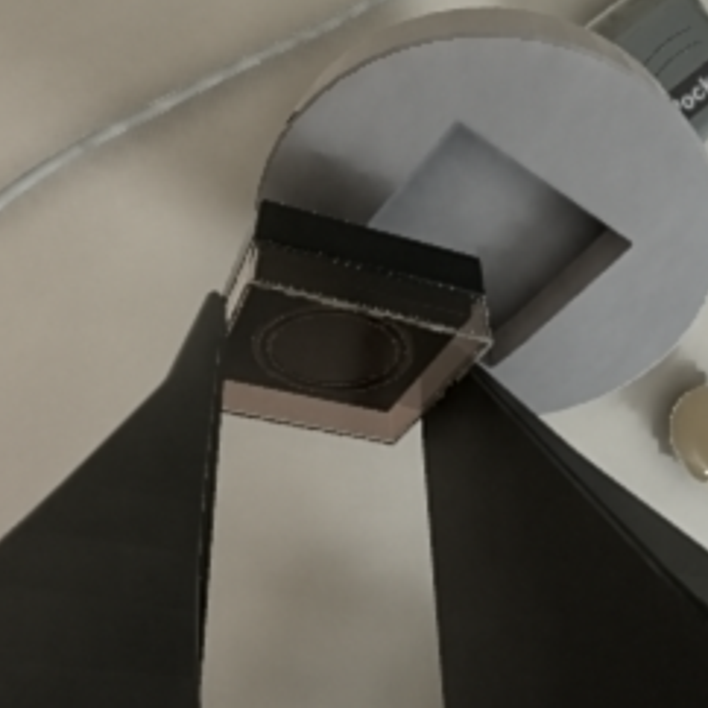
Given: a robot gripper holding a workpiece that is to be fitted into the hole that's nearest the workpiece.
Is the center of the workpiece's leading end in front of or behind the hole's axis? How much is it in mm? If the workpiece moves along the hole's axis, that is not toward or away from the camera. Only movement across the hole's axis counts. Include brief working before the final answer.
Leading end at (336, 292), hole at (476, 257)
Gap along the axis ≈ 11.2 mm
Pushed straight in, it lands at (345, 259)
Its miss has a component of 19.4 px away from the viewer
Scale that way ≈ 4.01 px/mm
Offset = 19.4 / 4.01 = 4.8 mm
Answer: behind, 4.8 mm
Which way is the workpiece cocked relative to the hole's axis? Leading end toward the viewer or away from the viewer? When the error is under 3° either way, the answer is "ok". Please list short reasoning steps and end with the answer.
Leading end at (336, 292)
10 mm back along its center line: (333, 337)
If it were straight, that would be at (326, 327)
The difference has a component of 10.8 px away from the viewer
At about 4.21 px/mm, that's 10.8 / 4.21 = 2.6 mm
Its back end leans asin(2.6 / 10) = 15° that way, so its leading end points toward the viewer
Answer: toward
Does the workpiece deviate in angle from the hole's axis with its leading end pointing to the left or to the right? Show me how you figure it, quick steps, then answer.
Leading end at (336, 292)
10 mm back along its center line: (333, 337)
If it were straight, that would be at (326, 327)
The difference has a component of 7.3 px to the right
At about 5.47 px/mm, that's 7.3 / 5.47 = 1.3 mm
Its back end leans asin(1.3 / 10) = 7° that way, so its leading end points to the left
Answer: left
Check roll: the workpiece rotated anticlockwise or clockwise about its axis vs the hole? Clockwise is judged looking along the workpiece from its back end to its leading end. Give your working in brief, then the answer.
Across its leading end, its midline runs from (231, 267) to (433, 316)
Matched to the hole, that would run from (239, 254) to (422, 327)
So it's rolled about 12° anticlockwise
Answer: anticlockwise
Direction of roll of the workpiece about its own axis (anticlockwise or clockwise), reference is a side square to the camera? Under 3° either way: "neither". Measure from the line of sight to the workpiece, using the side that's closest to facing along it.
clockwise
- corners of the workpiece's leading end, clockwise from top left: (261, 194), (482, 255), (392, 366), (207, 325)
